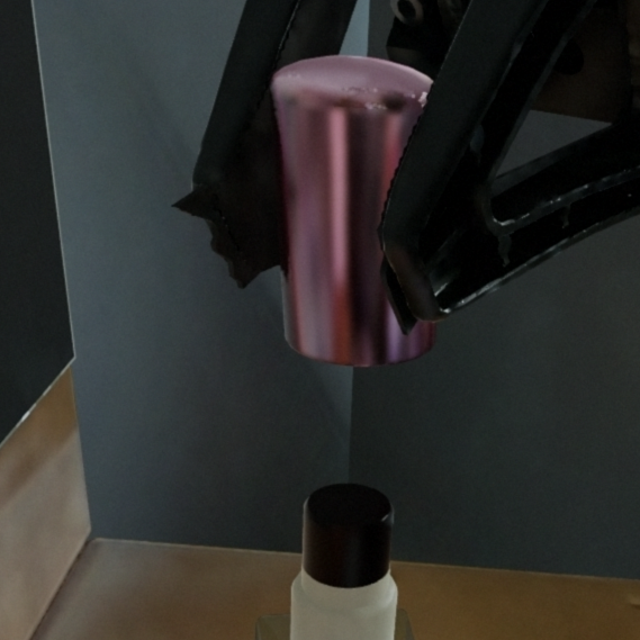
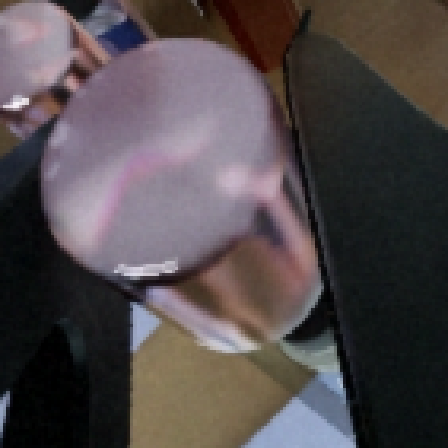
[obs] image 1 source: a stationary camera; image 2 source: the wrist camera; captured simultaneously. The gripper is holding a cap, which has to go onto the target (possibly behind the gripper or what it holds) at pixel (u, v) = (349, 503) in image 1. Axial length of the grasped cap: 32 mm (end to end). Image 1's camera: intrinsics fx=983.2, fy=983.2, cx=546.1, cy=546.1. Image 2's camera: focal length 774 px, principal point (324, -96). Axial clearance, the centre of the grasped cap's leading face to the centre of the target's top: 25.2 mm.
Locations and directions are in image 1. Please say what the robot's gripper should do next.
Swing the cap's rear end 4° right, pivoting on its leading end. Then push it straight on.
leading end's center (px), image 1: (361, 337)
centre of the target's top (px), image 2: (298, 288)
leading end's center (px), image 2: (242, 249)
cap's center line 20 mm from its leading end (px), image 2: (193, 188)
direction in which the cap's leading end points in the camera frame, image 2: [0.13, 0.61, 0.78]
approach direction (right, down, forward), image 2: [0.17, 0.56, 0.81]
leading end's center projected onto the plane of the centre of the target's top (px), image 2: (292, 288)
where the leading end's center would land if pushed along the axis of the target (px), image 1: (353, 506)
